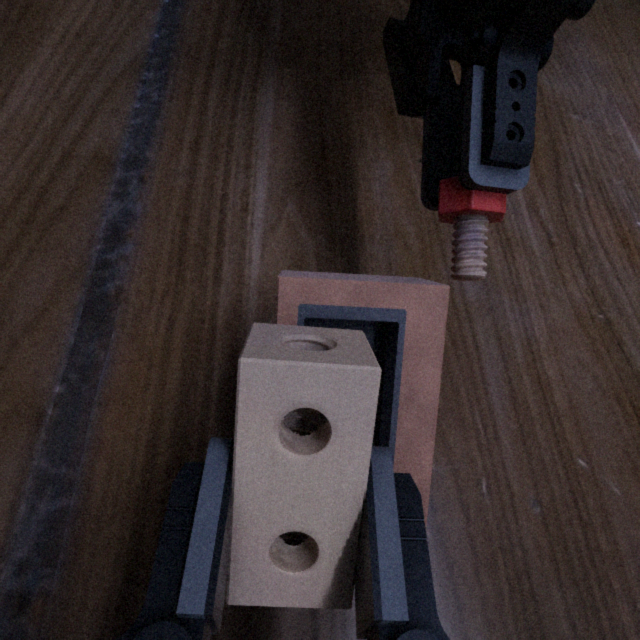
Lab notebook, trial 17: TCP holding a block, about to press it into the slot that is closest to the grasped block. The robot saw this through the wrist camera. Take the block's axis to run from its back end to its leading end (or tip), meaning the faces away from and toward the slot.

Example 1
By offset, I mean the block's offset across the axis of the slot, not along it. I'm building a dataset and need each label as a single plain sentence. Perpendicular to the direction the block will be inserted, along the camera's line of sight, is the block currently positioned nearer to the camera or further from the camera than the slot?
It is positioned nearer to the camera.
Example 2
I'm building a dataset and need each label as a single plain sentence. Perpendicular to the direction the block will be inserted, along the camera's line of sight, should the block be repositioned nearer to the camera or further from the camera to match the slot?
It should be repositioned further from the camera.
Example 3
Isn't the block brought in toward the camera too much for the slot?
Yes
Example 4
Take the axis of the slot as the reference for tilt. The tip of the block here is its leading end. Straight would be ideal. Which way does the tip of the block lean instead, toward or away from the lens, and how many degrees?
Toward the lens, 5°
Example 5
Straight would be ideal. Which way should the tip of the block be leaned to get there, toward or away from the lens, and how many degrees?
Away from the lens, 5°
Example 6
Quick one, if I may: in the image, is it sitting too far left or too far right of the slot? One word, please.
left
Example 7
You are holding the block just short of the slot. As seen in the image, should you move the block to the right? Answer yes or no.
Yes
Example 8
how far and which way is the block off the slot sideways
14.8 mm left
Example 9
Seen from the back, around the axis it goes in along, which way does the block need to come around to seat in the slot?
Counterclockwise
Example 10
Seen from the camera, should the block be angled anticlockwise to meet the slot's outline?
Yes
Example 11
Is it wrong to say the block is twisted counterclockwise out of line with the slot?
Yes
